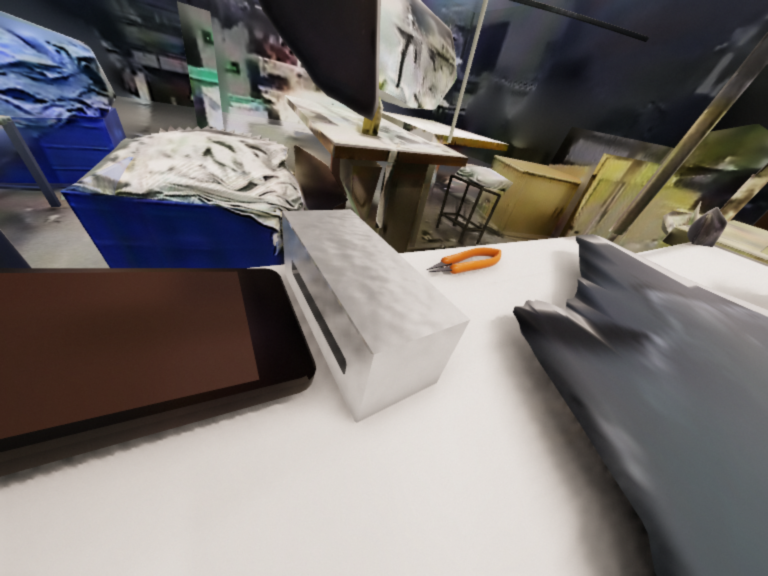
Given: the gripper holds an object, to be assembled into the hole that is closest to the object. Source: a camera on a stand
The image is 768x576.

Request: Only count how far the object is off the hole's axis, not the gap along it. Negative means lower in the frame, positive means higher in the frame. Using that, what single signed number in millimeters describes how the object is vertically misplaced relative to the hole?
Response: -2.7 mm

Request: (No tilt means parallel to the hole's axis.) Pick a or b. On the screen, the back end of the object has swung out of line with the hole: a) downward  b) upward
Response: b

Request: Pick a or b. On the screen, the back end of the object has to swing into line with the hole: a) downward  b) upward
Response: a

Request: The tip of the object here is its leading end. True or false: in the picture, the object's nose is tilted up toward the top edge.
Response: False

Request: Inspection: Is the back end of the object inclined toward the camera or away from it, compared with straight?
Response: The back end is inclined 5° toward the camera.

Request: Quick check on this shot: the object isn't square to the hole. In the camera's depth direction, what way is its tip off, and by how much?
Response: Away from the camera, 5°
